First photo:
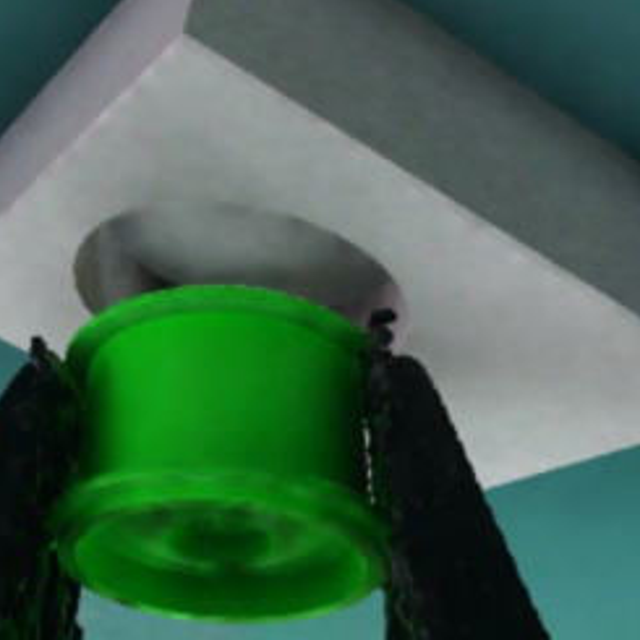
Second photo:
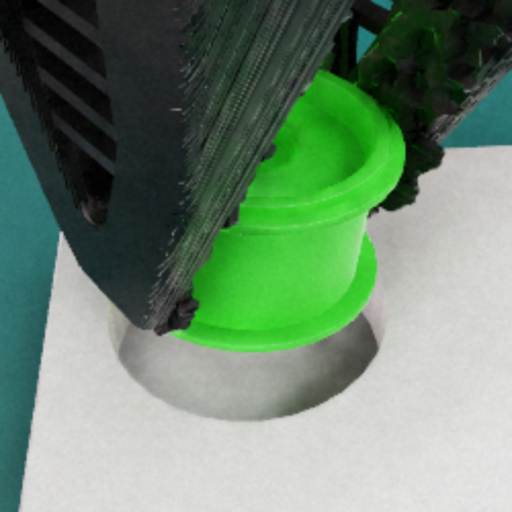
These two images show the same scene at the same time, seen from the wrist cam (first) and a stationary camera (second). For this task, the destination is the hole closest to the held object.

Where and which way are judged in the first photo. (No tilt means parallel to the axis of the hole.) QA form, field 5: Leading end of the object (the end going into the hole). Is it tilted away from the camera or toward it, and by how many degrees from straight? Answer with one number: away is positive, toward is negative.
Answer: 2.4°
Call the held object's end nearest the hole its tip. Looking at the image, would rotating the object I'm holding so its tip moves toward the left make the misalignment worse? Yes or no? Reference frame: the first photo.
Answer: Yes
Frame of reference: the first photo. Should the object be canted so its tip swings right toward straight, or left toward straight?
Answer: Right
